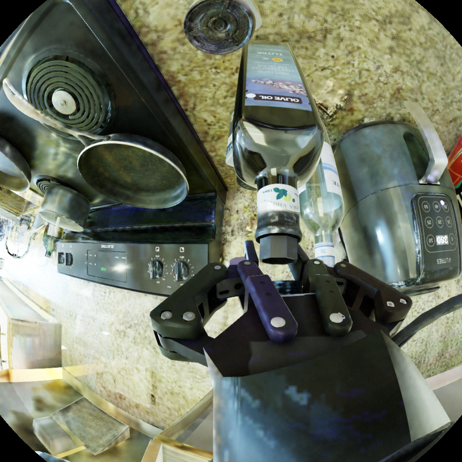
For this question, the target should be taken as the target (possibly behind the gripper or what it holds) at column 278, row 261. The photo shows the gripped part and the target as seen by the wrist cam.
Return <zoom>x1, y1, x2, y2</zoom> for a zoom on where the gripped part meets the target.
<zoom>240, 230, 340, 330</zoom>
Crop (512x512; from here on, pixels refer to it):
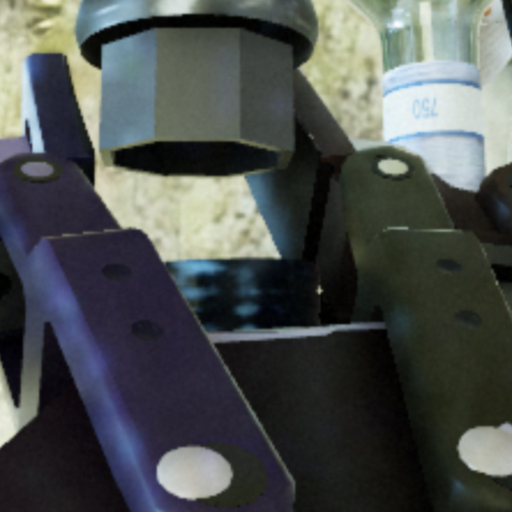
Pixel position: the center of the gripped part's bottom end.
(198, 273)
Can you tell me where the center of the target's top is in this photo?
(195, 159)
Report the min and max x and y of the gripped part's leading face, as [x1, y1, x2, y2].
[78, 257, 318, 286]
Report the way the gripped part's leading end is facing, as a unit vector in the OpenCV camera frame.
[0.02, -0.93, 0.36]
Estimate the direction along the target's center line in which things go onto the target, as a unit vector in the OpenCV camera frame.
[0.08, -0.94, 0.34]
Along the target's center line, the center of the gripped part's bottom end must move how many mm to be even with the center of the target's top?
14 mm
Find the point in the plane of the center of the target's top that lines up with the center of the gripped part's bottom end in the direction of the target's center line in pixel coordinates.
(201, 167)
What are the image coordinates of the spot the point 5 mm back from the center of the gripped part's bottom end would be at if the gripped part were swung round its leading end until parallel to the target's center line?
(197, 310)
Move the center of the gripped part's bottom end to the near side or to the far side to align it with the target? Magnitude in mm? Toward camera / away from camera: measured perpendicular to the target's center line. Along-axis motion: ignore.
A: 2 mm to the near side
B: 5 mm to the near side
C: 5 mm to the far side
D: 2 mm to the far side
B
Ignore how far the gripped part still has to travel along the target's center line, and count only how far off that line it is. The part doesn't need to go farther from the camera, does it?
No, it doesn't.
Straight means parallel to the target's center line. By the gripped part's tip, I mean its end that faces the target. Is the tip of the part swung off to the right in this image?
No.
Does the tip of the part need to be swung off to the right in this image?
Yes.
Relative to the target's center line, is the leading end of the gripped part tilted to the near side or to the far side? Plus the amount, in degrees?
1° to the far side
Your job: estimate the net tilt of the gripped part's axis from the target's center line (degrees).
4
